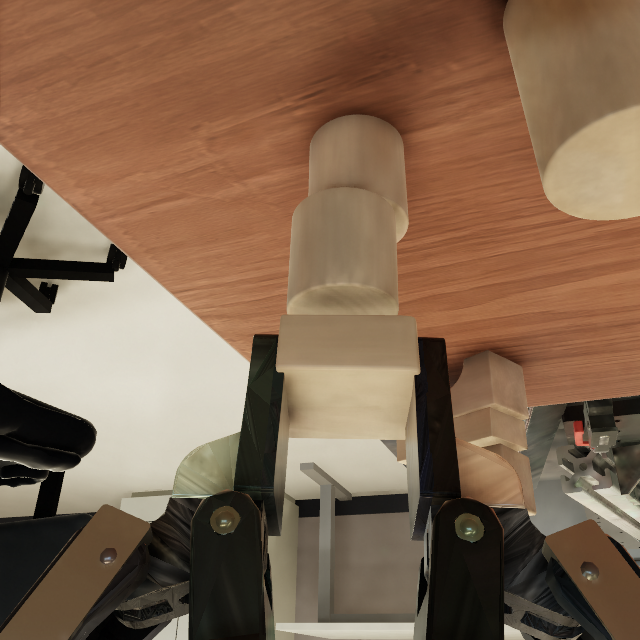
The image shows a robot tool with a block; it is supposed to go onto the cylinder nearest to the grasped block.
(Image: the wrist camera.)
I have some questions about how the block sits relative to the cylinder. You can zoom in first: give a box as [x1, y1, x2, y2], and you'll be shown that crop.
[240, 210, 480, 450]
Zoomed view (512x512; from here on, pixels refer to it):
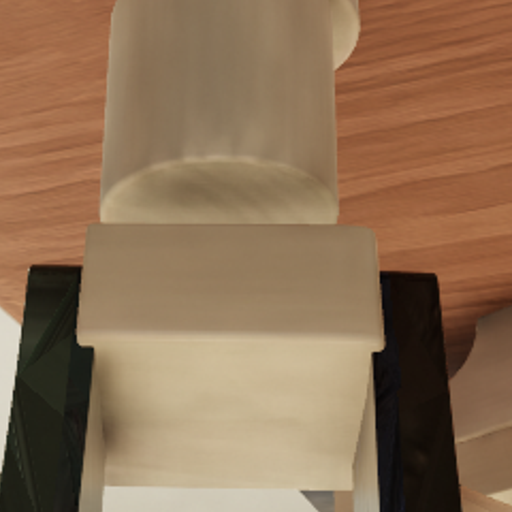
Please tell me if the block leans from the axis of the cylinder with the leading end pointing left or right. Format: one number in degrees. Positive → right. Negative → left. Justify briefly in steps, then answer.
Leading end at (232, 307)
10 mm back along its center line: (231, 383)
If it were straight, that would be at (232, 392)
The difference has a component of 0.7 px left
At about 9.5 px/mm, that's 0.7 / 9.5 = 0.1 mm
Its back end leans asin(0.1 / 10) = 1° that way, so its leading end points right
Answer: 1
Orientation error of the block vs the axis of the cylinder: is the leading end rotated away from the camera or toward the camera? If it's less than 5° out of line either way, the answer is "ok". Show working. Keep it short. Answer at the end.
If it were straight, the block would be seen about 64° from end-on
It's seen about 53° from end-on
Its back end leans 64 - 53 = 11° toward the camera, so its leading end points away from the camera
Answer: away
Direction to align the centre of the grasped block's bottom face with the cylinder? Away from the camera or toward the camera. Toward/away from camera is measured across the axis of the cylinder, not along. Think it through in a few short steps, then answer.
Leading end at (232, 307), cylinder at (217, 221)
Gap along the axis ≈ 15.3 mm
Pushed straight on, it lands at (232, 186)
Its miss has a component of 34.5 px toward the camera
Scale that way ≈ 4.23 px/mm
Offset = 34.5 / 4.23 = 8.2 mm
Answer: away
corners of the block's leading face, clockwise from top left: (86, 219), (380, 220), (359, 384), (105, 381)
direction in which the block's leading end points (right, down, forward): [0.03, -0.76, 0.65]
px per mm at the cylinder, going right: 8.3
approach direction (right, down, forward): [0.02, -0.88, 0.48]
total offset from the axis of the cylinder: 8.3 mm
